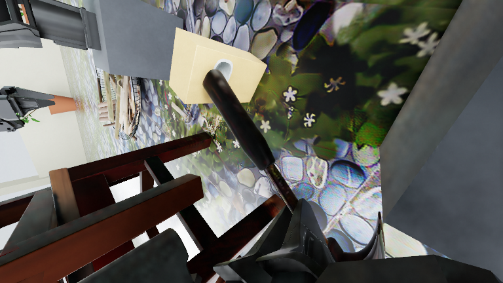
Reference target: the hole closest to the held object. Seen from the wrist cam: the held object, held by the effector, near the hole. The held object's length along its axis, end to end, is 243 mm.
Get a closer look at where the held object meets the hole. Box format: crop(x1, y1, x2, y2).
crop(170, 50, 300, 180)
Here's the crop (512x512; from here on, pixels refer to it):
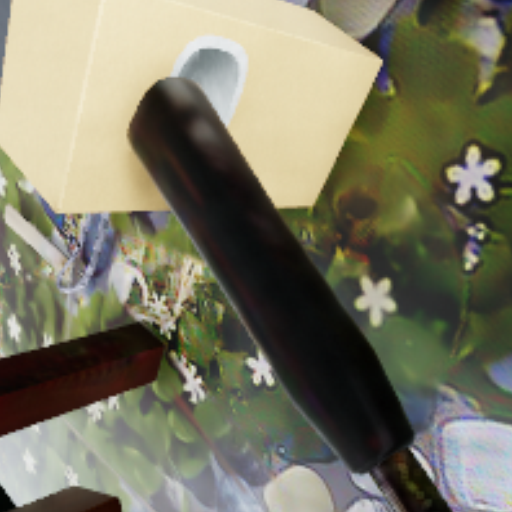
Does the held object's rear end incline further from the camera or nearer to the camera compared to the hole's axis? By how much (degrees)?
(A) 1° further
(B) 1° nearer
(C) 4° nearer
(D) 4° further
D
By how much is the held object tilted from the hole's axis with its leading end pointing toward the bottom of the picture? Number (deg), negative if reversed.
-12
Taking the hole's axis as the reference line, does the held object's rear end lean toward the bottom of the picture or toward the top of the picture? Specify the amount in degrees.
12° down
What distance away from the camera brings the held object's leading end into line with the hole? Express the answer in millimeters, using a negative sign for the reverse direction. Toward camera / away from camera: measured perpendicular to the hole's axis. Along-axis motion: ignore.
12
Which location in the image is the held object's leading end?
[162, 112]
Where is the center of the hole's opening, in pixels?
[203, 97]
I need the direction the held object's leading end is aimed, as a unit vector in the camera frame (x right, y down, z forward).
[-0.52, -0.81, 0.27]
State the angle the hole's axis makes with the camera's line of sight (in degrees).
45
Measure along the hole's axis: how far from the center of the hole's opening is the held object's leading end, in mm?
3 mm
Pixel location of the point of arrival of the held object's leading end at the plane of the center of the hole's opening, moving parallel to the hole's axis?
[156, 107]
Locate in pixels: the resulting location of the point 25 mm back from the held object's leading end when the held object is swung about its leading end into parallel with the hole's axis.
[208, 156]
